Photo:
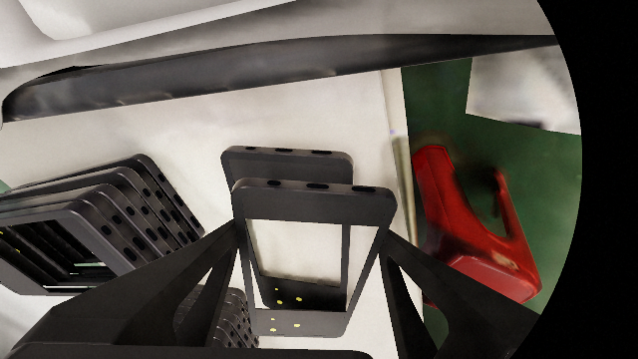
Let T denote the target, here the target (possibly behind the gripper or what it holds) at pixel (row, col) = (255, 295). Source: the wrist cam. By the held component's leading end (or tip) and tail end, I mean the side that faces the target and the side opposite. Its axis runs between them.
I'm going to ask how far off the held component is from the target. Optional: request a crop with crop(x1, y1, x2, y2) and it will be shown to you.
crop(190, 0, 530, 340)
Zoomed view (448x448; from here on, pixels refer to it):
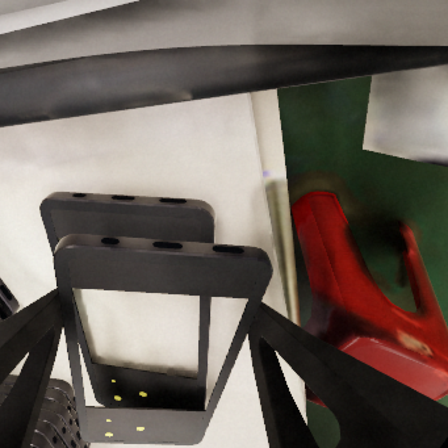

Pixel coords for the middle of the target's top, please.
(138, 336)

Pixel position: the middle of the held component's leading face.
(151, 366)

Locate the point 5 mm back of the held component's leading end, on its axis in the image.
(150, 375)

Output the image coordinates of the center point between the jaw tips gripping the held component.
(159, 306)

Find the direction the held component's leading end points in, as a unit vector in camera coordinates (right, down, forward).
[-0.01, -0.62, 0.78]

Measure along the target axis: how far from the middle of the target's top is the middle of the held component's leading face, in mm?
16 mm

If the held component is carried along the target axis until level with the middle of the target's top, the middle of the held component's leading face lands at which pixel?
(157, 340)

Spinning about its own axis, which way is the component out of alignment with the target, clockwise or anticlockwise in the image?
It's out clockwise.

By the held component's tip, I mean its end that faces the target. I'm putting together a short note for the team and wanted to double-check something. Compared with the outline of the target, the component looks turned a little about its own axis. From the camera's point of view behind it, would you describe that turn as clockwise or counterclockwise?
Clockwise

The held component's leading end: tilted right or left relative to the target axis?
Left

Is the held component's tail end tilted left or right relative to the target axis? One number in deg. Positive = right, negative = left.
11.9

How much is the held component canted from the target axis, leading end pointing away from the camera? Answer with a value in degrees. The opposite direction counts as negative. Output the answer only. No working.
-1.4
